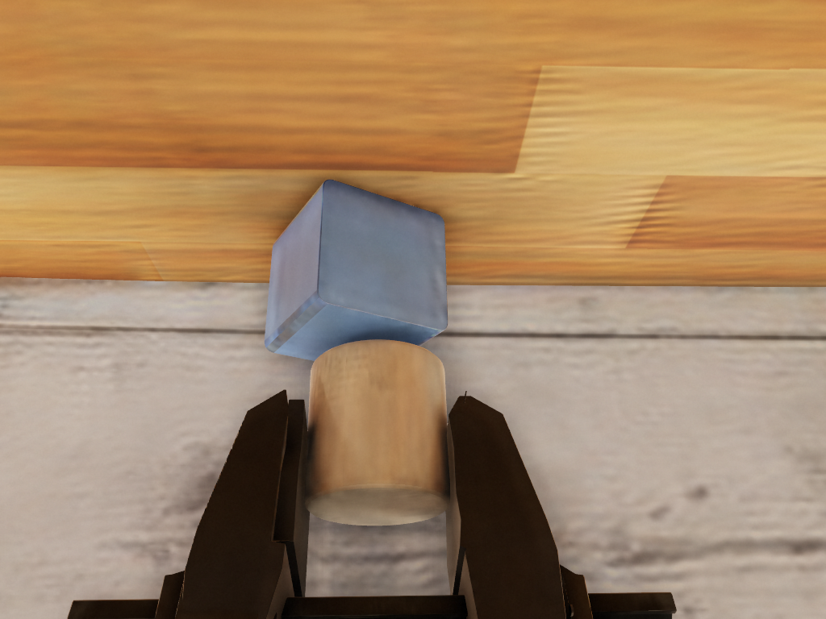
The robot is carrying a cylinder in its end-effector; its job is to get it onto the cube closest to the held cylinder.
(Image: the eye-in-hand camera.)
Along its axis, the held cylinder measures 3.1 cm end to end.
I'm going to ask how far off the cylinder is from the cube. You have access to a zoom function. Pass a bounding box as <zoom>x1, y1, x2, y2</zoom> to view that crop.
<zoom>160, 110, 590, 540</zoom>
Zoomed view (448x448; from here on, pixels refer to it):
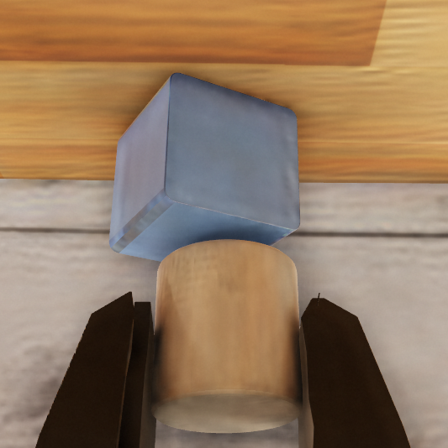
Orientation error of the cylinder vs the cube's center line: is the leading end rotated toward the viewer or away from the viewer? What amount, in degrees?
5° away
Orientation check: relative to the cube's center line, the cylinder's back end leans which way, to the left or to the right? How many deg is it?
1° right
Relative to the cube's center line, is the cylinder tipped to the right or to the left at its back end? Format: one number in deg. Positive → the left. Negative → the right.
-1
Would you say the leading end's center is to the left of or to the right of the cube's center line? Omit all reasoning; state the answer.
Right
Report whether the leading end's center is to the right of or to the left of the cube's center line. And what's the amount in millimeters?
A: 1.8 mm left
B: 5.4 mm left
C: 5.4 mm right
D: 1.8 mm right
C
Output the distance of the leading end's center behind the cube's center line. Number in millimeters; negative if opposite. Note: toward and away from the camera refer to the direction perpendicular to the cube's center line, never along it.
4.2
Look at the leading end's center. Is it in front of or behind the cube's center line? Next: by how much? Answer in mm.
4.2 mm behind
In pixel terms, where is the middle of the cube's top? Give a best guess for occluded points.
(202, 242)
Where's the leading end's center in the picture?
(227, 269)
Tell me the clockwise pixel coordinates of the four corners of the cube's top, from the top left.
(108, 251), (165, 199), (300, 231), (231, 276)
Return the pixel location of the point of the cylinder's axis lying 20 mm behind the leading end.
(227, 361)
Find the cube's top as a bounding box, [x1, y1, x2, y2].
[108, 199, 300, 276]
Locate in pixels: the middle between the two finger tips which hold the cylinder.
(227, 334)
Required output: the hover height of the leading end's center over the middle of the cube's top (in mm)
4.3
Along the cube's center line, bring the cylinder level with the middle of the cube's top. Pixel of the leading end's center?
(227, 250)
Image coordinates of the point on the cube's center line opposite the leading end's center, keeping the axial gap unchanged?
(201, 261)
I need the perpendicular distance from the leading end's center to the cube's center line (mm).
6.8
